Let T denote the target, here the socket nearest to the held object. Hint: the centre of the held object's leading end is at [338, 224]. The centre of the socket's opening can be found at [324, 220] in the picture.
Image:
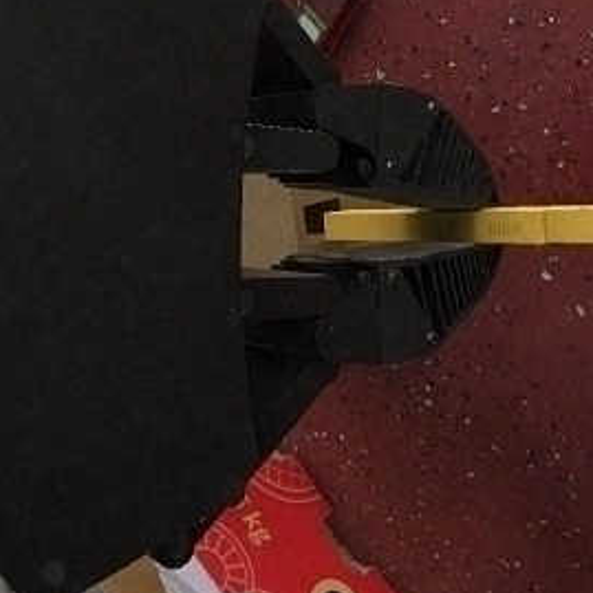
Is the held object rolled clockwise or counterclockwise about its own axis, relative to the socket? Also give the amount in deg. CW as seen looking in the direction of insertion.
clockwise, 5°
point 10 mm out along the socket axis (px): [344, 220]
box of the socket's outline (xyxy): [302, 197, 344, 245]
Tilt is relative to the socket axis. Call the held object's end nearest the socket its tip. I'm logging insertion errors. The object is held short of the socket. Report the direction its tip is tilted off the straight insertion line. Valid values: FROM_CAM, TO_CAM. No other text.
FROM_CAM
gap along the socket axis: 7.5 mm
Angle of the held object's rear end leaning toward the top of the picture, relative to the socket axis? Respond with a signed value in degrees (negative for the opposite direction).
-1
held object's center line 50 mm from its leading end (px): [448, 224]
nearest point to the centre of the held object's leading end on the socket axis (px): [339, 220]
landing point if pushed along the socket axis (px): [323, 224]
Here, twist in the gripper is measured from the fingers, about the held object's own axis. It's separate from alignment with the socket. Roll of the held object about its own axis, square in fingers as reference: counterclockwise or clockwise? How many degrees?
counterclockwise, 7°
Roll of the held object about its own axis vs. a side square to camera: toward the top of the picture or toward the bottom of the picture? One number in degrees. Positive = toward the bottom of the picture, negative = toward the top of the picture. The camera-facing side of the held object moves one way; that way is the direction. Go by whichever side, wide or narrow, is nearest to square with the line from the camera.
6
